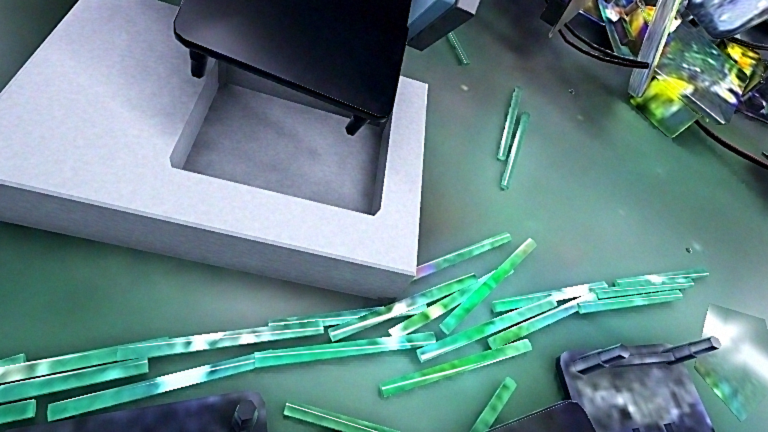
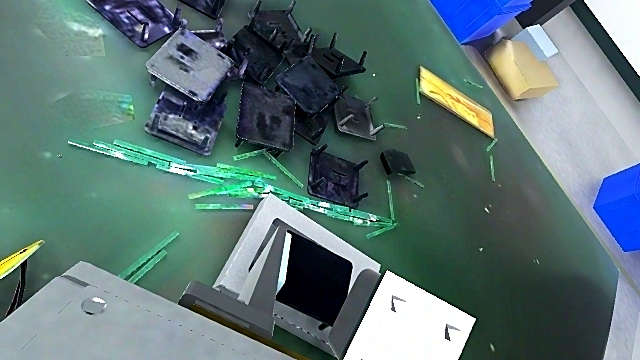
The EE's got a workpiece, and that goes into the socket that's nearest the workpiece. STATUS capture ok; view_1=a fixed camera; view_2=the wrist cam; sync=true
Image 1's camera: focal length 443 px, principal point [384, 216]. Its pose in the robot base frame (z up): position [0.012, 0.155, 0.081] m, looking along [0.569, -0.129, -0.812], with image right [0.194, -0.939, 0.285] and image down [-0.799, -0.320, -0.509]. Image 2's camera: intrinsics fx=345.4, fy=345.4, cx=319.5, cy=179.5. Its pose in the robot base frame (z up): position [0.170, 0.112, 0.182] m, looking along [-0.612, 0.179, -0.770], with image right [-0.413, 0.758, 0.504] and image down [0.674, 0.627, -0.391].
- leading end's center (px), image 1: [293, 54]
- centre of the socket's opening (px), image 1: [295, 129]
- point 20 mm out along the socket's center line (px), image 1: [307, 63]
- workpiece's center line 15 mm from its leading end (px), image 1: [309, 12]
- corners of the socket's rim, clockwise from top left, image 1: [220, 50], [394, 101], [380, 218], [164, 165]
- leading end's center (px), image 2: [297, 289]
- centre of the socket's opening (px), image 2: [294, 262]
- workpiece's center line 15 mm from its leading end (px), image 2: [309, 277]
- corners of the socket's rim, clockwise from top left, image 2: [275, 215], [335, 254], [315, 312], [246, 272]
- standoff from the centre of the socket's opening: 8.3 mm
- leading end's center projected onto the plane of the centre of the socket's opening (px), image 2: [291, 291]
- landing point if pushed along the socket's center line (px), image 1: [290, 80]
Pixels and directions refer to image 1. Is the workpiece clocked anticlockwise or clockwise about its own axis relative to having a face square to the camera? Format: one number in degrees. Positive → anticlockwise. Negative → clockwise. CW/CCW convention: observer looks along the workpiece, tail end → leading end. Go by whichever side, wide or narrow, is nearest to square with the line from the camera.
2
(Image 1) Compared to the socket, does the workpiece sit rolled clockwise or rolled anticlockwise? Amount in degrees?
0°
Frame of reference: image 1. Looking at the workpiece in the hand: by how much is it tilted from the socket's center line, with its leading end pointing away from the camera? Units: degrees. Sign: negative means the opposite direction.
14
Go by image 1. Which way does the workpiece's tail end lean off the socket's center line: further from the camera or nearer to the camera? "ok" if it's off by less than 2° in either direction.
nearer
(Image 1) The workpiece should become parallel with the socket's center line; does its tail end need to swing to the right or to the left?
left
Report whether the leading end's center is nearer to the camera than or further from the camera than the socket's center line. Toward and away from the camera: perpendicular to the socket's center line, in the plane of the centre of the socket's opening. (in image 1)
further
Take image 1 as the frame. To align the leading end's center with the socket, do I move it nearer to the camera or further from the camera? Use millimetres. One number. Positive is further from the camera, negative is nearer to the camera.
-16.1
